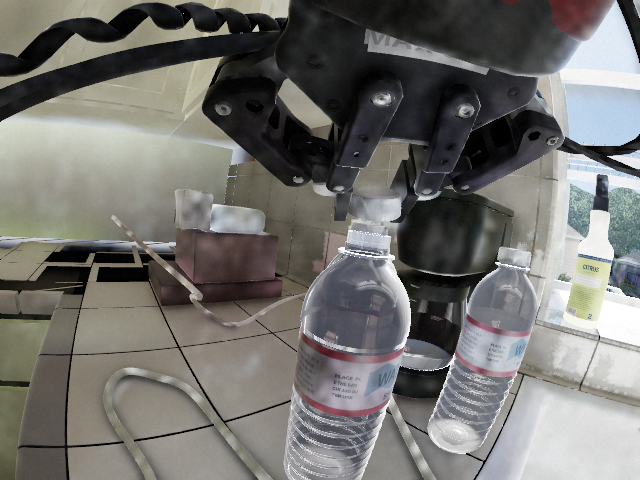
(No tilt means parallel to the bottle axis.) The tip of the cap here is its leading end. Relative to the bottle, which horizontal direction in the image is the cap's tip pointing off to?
Right
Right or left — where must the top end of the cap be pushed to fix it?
It must be pushed to the right.
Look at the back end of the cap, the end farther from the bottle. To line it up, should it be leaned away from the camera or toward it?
Away
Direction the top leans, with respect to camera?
Toward the camera.
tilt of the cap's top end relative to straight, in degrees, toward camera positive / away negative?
+20.7°
